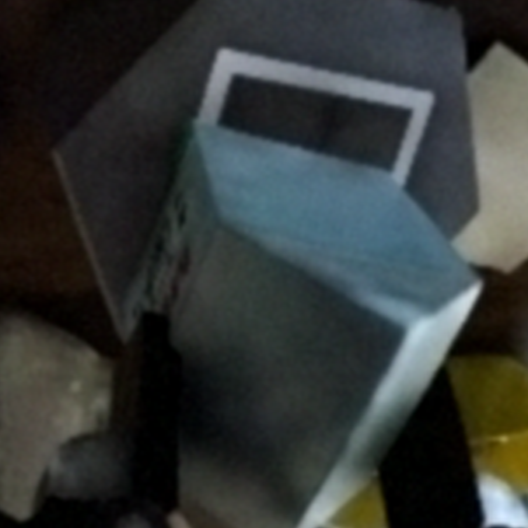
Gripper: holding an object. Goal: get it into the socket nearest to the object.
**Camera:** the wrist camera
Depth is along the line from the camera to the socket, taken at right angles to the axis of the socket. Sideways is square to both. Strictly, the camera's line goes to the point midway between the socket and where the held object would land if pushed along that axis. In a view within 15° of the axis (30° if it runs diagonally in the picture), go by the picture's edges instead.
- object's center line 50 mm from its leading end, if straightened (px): [349, 362]
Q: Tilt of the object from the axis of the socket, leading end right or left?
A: right
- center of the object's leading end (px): [255, 241]
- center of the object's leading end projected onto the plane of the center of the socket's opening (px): [245, 227]
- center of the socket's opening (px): [296, 190]
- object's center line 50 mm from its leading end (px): [301, 364]
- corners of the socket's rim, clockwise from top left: [230, 71], [414, 108], [351, 286], [171, 271]
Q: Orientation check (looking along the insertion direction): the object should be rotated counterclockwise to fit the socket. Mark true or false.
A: True
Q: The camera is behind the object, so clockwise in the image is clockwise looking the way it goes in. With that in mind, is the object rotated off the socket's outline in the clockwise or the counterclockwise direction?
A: It's rotated off in the clockwise direction.
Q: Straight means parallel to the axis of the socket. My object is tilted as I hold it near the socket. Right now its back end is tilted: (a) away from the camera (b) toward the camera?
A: b
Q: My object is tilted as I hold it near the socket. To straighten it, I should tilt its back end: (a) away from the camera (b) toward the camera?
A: a
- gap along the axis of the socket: 7.1 mm
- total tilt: 10.8°
